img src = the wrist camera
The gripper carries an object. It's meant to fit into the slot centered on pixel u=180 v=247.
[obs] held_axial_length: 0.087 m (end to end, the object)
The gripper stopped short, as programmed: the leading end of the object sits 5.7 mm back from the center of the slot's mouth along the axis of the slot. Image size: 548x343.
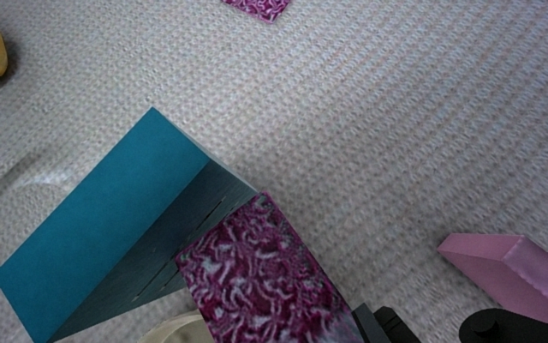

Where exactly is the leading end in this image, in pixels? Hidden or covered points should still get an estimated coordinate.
(219, 223)

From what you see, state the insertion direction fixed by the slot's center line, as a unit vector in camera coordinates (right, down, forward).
[-0.74, -0.62, 0.27]

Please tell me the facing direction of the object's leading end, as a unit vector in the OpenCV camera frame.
[-0.56, -0.74, 0.37]

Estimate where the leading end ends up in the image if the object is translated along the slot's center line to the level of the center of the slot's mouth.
(211, 215)

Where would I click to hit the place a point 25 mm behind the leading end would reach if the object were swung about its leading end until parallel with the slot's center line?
(255, 258)

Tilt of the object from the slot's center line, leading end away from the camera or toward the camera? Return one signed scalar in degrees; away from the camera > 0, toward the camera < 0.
2

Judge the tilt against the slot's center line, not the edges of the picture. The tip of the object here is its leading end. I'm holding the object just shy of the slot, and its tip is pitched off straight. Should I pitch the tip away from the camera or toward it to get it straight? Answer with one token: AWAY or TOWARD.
TOWARD

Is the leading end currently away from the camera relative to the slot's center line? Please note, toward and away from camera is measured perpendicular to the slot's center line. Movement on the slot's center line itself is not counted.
no

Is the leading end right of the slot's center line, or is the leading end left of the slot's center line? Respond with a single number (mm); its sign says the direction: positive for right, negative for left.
20

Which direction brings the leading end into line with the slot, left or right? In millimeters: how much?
20 mm left
